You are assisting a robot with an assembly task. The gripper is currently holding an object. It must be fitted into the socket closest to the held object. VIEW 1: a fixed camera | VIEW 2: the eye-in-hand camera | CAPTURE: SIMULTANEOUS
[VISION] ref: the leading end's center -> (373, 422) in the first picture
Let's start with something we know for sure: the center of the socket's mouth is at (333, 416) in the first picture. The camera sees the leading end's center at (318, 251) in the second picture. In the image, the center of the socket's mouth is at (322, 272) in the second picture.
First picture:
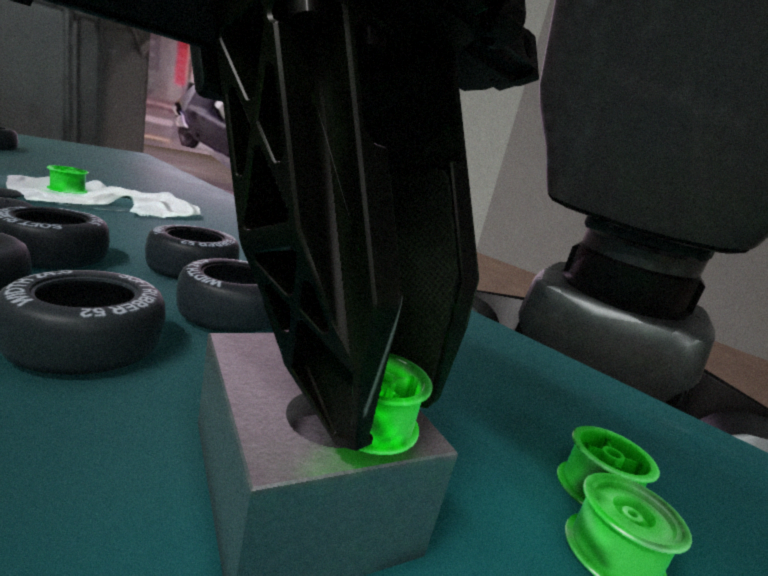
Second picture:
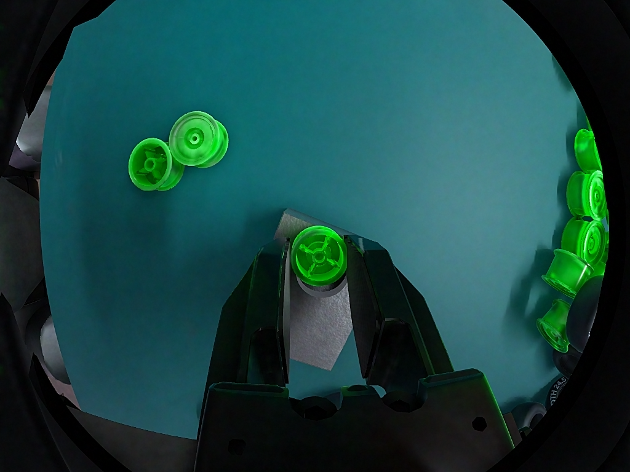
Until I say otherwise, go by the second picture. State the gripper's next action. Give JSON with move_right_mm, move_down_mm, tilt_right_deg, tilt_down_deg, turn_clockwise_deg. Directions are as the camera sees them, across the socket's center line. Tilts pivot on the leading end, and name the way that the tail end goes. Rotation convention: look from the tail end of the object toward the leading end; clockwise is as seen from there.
{"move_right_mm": 2.1, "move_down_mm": 9.5, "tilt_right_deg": -1, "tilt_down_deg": 1, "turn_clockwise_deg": 0}
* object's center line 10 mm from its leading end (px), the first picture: (383, 383)
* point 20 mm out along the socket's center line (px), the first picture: (351, 337)
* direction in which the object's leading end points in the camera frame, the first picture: [-0.22, 0.92, 0.32]
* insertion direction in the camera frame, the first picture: [-0.22, 0.93, 0.29]
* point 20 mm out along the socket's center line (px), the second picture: (325, 289)
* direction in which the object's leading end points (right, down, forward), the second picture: [-0.04, -0.14, 0.99]
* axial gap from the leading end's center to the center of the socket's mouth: 3.4 mm
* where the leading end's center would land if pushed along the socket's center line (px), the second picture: (317, 250)
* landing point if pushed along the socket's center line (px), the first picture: (369, 435)
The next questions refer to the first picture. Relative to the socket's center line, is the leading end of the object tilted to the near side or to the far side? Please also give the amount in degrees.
1.7° to the far side
